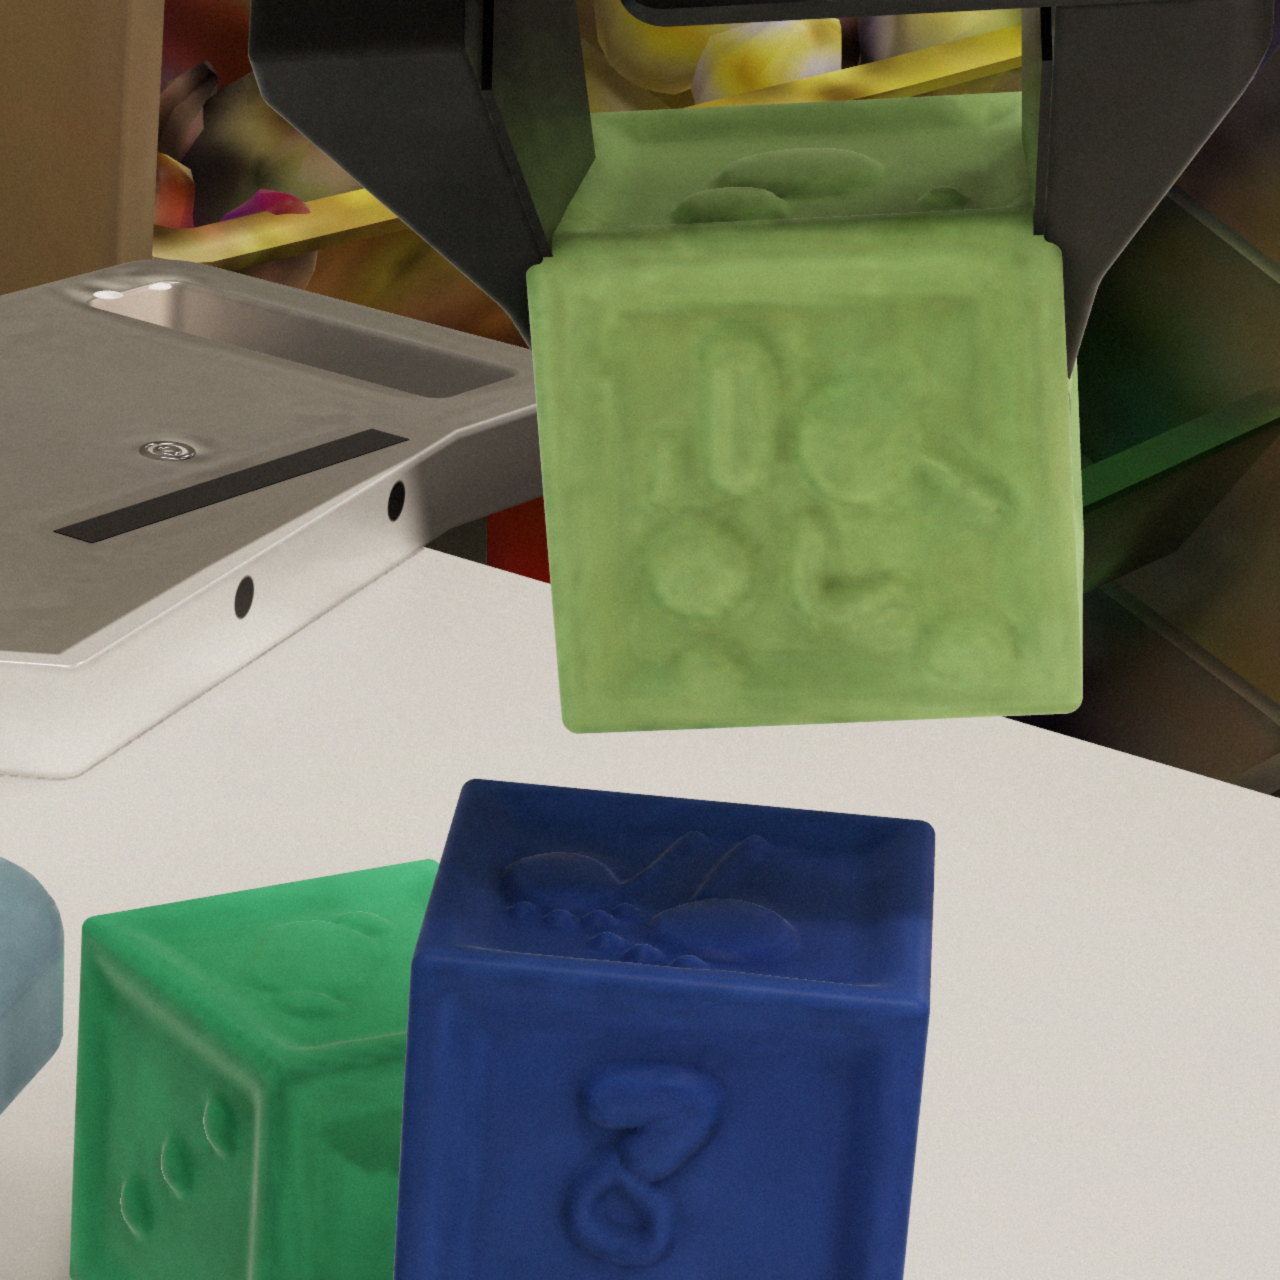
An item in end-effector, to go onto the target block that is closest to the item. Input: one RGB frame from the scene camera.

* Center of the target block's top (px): (685, 883)
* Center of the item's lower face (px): (834, 640)
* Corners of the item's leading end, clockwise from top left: (609, 567), (1083, 549), (1083, 720), (561, 739)
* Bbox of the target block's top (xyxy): [410, 773, 935, 1004]
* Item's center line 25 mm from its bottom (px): (820, 419)
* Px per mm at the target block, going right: 9.3
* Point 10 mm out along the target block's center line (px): (692, 796)
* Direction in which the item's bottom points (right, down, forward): [0.07, 0.94, 0.33]
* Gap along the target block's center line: 2.41 cm
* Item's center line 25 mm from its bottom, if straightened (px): (854, 419)
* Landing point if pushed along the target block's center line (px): (815, 846)
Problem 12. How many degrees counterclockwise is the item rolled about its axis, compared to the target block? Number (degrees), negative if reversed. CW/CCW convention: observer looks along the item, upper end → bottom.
-1
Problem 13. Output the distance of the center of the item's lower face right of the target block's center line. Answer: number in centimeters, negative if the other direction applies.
+1.37
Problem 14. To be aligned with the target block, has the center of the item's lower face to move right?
No
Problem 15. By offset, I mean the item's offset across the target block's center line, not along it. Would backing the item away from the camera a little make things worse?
Yes
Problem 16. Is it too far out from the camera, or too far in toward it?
Too far out from the camera, 14.1 mm.
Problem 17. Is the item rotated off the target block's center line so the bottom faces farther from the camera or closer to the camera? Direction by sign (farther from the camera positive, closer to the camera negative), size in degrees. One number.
+1
